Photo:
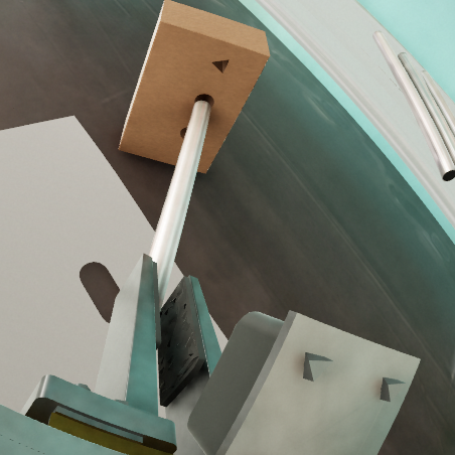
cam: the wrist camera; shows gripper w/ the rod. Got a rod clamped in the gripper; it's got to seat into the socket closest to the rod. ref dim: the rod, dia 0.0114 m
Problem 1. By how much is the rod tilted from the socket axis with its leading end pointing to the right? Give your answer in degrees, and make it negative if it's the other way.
7
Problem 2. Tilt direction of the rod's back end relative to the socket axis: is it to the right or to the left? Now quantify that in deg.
Left, 7°
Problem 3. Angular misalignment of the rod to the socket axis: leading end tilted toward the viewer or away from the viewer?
Away
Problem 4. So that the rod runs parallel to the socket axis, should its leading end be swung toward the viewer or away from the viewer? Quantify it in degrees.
Toward, 6°
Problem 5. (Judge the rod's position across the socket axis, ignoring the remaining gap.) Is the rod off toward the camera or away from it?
away
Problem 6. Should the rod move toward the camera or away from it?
toward
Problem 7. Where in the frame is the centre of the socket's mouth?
x=204, y=101
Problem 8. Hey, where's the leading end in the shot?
x=202, y=108
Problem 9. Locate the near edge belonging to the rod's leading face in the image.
x=202, y=100
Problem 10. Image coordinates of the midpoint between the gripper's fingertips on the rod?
x=156, y=290
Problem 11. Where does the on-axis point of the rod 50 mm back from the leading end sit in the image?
x=189, y=157
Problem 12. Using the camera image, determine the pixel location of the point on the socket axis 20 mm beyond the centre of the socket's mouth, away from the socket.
x=203, y=122
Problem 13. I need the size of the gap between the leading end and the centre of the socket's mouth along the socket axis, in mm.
1 mm
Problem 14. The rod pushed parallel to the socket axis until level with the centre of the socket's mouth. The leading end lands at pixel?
x=202, y=106
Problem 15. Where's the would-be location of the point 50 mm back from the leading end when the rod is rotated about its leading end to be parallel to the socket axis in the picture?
x=200, y=165
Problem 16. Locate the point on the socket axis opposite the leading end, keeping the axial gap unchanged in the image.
x=204, y=103
